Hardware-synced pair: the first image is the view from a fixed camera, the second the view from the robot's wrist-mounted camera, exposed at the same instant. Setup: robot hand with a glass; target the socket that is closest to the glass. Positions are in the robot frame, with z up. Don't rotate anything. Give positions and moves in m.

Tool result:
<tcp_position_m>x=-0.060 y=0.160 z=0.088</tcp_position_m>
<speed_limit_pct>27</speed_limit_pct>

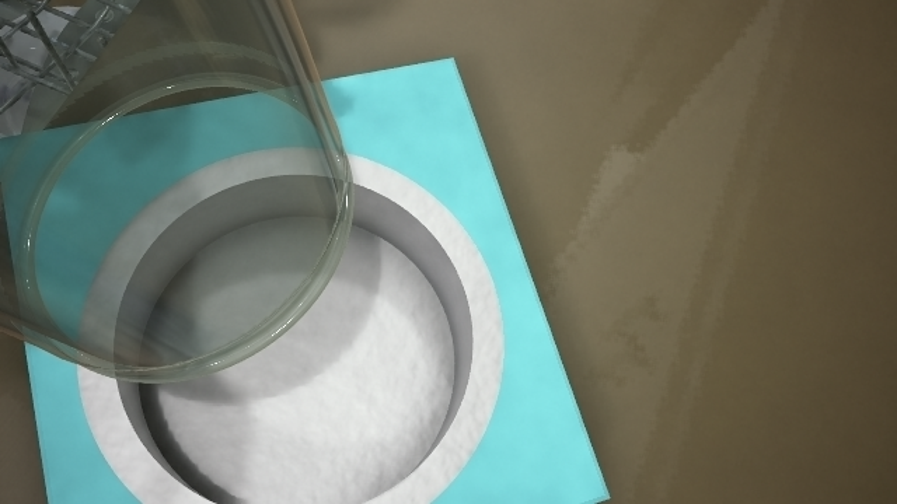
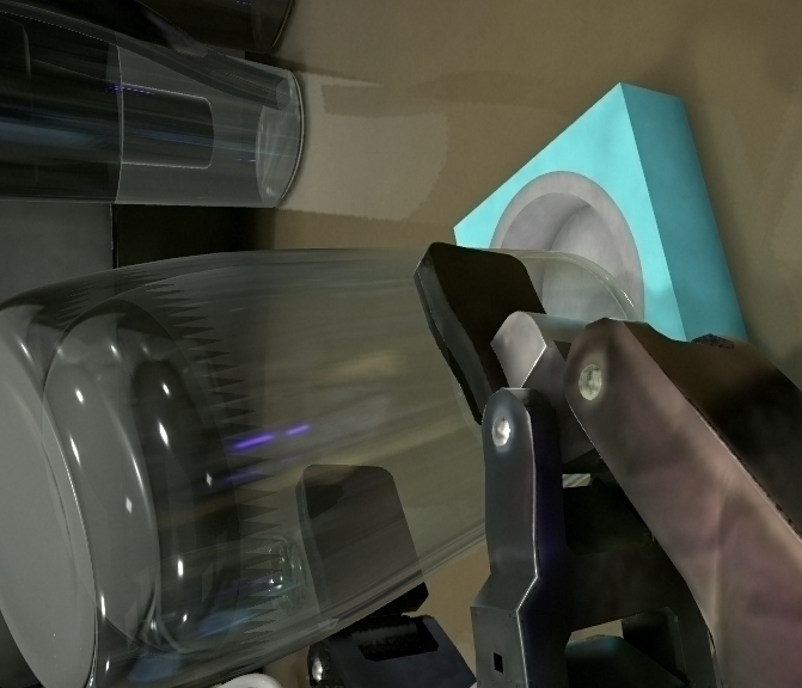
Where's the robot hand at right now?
x=-0.060 y=0.160 z=0.088
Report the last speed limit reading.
27%
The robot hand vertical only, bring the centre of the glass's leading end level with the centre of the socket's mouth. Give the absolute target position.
x=-0.060 y=0.160 z=0.073
